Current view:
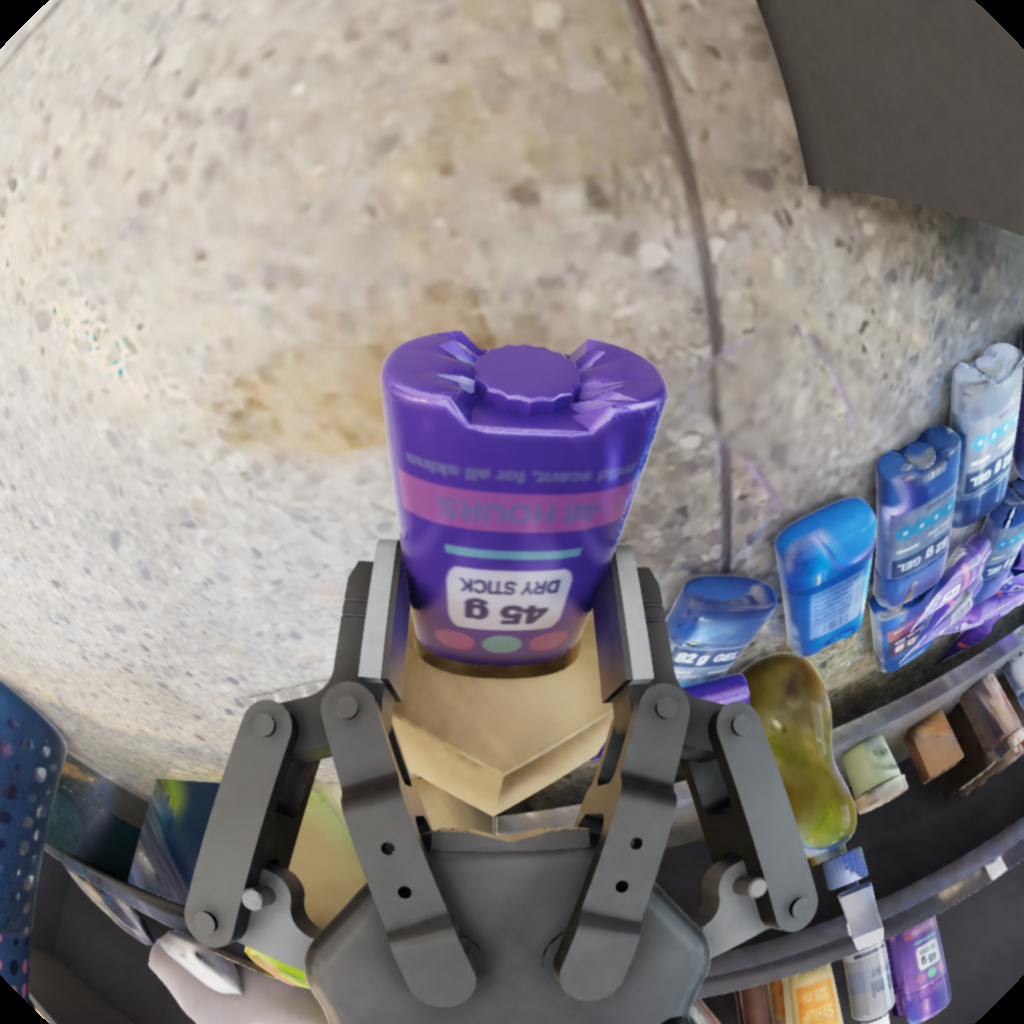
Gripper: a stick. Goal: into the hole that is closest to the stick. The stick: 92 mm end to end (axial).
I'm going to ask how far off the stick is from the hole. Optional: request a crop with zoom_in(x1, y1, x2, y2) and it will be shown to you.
zoom_in(290, 260, 790, 760)
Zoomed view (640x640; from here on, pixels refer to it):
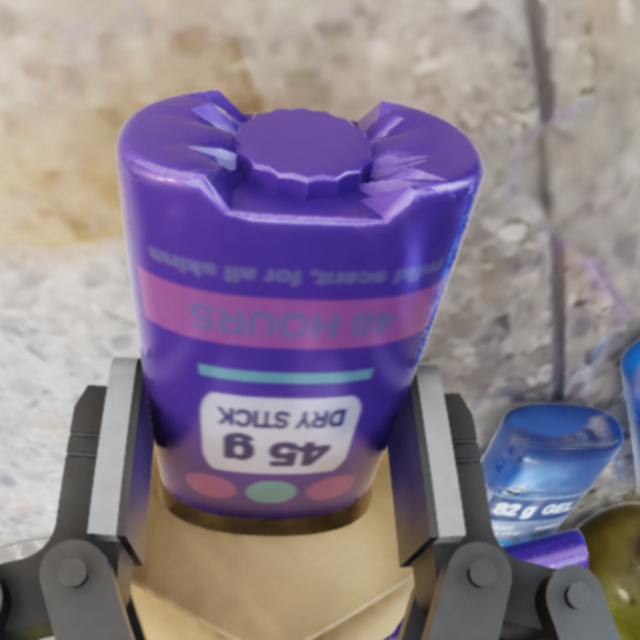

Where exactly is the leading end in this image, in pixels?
(266, 467)

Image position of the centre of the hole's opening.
(266, 486)

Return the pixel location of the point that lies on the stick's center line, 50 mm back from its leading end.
(282, 335)

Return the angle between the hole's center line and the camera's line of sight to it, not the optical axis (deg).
36°

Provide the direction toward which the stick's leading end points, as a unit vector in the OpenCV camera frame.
[-0.08, 0.67, 0.74]

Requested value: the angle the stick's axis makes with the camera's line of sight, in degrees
28°

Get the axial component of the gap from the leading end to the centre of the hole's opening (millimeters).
5 mm

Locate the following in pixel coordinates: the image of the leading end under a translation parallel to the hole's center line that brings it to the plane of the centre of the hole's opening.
(265, 478)

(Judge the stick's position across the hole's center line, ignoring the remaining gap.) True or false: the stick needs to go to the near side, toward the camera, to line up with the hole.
True

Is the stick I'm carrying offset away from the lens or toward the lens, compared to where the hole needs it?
It's offset away from the lens.

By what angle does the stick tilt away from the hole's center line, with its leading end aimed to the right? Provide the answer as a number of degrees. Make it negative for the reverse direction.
0

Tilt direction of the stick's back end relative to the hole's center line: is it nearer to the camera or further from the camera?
Nearer

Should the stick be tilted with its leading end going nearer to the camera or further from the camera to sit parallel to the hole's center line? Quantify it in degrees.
Nearer, 9°

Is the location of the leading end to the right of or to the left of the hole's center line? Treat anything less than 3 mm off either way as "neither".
neither

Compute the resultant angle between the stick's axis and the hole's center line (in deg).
9°
